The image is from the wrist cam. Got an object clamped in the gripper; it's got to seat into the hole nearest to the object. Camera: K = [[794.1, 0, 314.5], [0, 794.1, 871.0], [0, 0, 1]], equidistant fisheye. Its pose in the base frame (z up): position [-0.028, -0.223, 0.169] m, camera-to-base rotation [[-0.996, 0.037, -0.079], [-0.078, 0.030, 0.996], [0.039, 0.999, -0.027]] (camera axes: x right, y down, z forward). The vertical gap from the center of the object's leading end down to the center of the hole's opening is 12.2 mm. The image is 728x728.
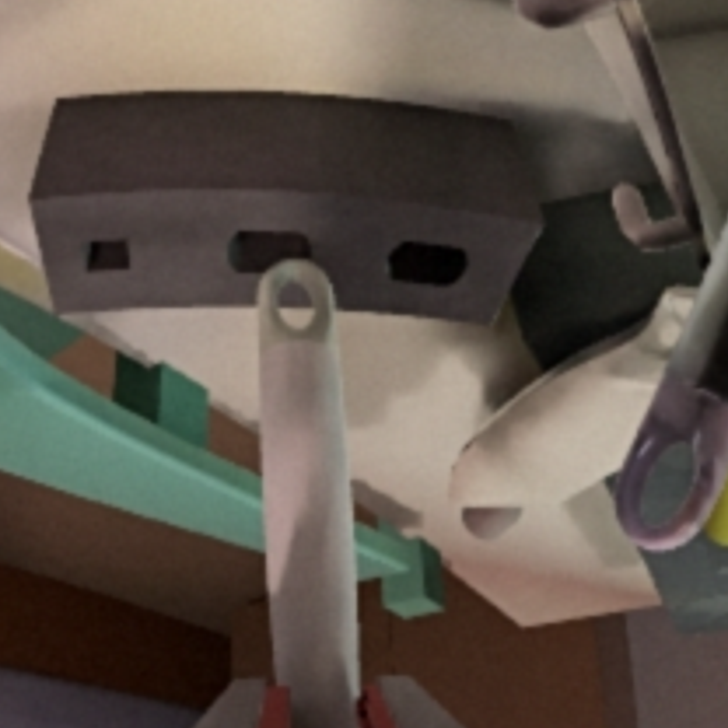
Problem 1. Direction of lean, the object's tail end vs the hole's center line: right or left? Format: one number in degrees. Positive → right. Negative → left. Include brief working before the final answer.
Leading end at (293, 265)
50 mm back along its center line: (306, 487)
If it were straight, that would be at (302, 485)
The difference has a component of 4.9 px right
At about 6.4 px/mm, that's 4.9 / 6.4 = 0.8 mm
Its tail end leans asin(0.8 / 50) = 1° that way, so its leading end points left
Final answer: 1

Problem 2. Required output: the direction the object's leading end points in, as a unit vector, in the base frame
[0.02, -0.01, -1.00]

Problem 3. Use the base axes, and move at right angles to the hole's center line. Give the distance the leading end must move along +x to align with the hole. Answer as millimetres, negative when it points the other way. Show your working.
Move right ≈ -4.5 mm, along [-1.00, -0.06, 0.00]
Move farther from the camera ≈ 7.8 mm, along [-0.06, 1.00, 0.00]
x: -4.5 × -1.0 + 7.8 × -0.06 = 4.0 mm
Final answer: 4.0

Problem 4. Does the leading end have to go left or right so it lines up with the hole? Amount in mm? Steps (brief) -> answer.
Leading end at (293, 265), hole at (268, 252)
Gap along the axis ≈ 12.2 mm
Pushed straight in, it lands at (291, 225)
Its miss has a component of 23.5 px right
Scale that way ≈ 5.18 px/mm
Offset = 23.5 / 5.18 = 4.5 mm
Final answer: 4.5 mm left

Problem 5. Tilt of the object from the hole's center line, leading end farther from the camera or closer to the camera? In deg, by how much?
1° closer

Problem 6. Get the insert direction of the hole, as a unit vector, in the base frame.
[0.00, 0.00, -1.00]

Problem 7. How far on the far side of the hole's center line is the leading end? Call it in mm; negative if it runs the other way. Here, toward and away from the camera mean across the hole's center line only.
-7.8

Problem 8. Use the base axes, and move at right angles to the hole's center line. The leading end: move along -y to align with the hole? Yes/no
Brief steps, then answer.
Move right ≈ -4.5 mm, along [-1.00, -0.06, 0.00]
Move farther from the camera ≈ 7.8 mm, along [-0.06, 1.00, 0.00]
y: -4.5 × -0.06 + 7.8 × 1.0 = 8.1 mm
Final answer: no
